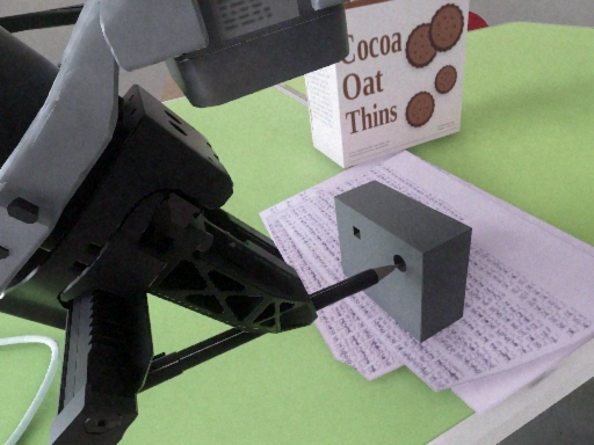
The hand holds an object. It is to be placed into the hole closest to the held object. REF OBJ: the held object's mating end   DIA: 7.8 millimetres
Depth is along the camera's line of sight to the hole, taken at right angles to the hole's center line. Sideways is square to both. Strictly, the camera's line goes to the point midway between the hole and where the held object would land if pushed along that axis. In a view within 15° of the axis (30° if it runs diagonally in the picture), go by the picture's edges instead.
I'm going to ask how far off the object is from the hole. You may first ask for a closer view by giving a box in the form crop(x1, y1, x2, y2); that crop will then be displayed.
crop(310, 200, 430, 320)
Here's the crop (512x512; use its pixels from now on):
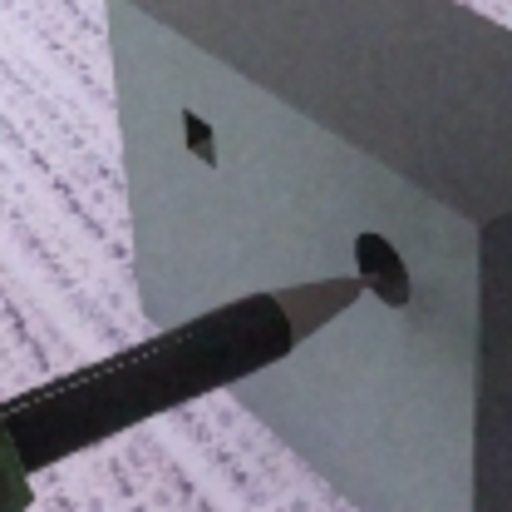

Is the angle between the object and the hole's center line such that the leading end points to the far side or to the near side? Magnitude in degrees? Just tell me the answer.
5° to the far side

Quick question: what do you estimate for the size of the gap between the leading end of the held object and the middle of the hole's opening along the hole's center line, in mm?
1

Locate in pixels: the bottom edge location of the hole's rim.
(403, 306)

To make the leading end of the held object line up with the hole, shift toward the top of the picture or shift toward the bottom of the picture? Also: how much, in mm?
0 mm

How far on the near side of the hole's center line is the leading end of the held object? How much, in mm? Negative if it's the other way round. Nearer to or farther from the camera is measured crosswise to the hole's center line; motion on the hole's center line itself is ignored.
0

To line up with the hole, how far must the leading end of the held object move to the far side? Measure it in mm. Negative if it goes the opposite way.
0

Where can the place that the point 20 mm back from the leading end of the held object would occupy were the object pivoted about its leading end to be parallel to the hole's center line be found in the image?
(238, 348)

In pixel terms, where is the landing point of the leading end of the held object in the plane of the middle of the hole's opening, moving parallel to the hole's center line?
(383, 273)

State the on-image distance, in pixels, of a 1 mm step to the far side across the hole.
4.5

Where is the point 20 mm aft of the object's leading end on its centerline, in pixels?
(240, 337)

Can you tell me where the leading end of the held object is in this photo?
(378, 275)

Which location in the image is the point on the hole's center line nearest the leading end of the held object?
(377, 272)

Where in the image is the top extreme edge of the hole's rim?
(361, 232)

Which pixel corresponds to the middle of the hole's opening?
(382, 269)
